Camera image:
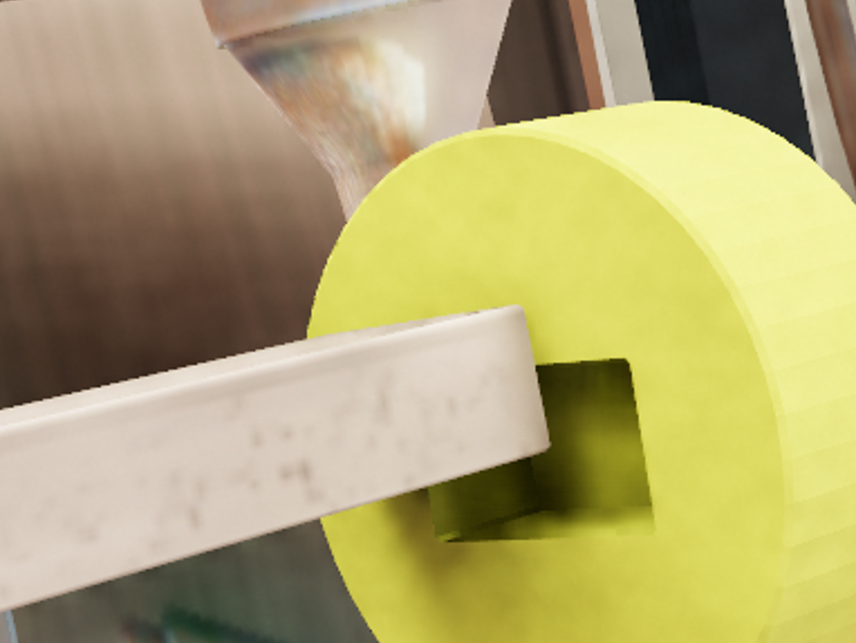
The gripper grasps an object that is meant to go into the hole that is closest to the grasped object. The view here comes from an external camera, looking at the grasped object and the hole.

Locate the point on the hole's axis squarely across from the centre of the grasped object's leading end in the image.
(527, 453)
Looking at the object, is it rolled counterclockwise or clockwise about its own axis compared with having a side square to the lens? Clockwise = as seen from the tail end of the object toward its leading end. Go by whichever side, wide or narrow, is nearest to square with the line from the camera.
Clockwise
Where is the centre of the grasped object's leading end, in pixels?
(438, 390)
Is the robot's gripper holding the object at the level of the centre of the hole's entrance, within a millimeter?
Yes
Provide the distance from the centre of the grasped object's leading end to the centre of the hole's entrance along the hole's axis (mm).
0 mm
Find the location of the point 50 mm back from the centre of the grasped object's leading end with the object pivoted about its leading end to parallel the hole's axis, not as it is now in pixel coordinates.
(61, 487)
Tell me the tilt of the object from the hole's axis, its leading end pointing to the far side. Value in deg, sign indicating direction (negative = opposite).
1.0
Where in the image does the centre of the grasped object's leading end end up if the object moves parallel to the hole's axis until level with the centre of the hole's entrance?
(441, 389)
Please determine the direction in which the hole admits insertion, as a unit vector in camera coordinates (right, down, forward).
[0.59, -0.14, 0.80]
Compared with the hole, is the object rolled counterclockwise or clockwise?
Counterclockwise
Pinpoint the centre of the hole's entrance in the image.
(530, 452)
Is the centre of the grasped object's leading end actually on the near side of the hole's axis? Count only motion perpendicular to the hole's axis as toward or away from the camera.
No
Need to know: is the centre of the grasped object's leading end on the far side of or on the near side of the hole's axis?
Far side
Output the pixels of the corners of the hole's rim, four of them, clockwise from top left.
(409, 374), (629, 357), (657, 535), (436, 542)
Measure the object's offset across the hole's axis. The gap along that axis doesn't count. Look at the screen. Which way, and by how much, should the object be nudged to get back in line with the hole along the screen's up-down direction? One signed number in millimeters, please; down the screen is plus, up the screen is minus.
+9 mm
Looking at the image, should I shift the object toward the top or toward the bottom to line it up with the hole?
Shift it toward the bottom of the image.
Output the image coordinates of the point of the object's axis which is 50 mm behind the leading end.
(67, 487)
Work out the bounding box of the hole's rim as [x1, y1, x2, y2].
[409, 357, 657, 542]
